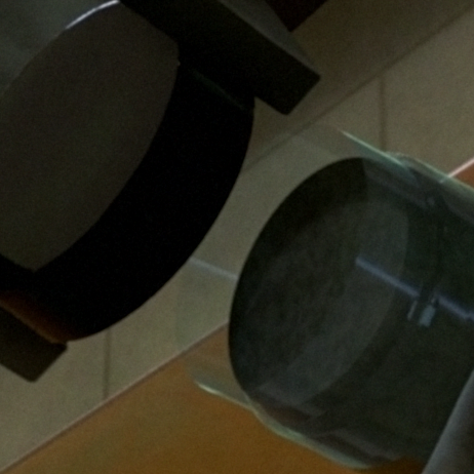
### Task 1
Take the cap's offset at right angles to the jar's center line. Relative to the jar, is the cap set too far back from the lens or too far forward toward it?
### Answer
Too far forward toward the lens, 4.5 mm.
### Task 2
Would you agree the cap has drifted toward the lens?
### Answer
Yes
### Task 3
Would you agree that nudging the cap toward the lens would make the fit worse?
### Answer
Yes
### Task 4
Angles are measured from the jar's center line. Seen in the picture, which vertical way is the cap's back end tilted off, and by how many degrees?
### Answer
Up, 8°
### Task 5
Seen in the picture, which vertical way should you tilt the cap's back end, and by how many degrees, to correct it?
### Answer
Down, 8°
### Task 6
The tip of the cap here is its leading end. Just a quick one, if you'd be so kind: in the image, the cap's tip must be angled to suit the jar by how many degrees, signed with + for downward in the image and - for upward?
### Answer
-8°
